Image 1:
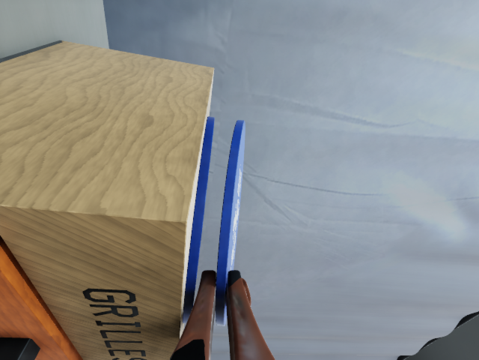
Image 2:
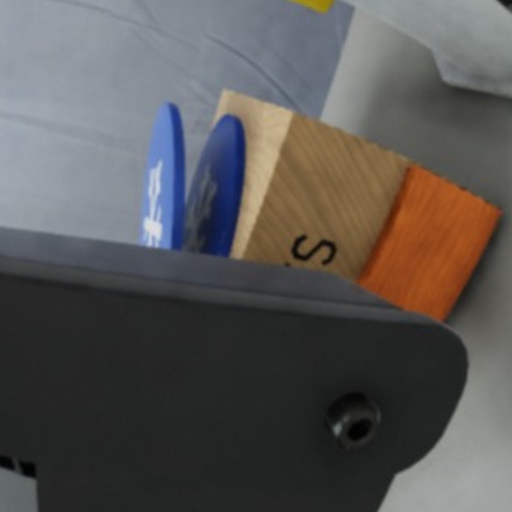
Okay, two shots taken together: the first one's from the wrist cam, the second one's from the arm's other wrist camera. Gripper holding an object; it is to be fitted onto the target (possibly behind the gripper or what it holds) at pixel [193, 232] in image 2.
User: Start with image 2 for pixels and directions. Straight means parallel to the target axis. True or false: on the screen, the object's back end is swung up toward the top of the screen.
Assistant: False

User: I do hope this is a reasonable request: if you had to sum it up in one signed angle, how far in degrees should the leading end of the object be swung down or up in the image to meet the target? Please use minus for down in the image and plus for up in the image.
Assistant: -9.3°

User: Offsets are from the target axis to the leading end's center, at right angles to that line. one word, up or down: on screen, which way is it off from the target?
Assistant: down

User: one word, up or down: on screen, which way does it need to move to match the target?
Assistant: up

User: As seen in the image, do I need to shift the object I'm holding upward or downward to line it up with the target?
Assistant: upward

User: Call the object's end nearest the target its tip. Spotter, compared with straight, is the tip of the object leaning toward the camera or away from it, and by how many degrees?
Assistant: Away from the camera, 3.6°
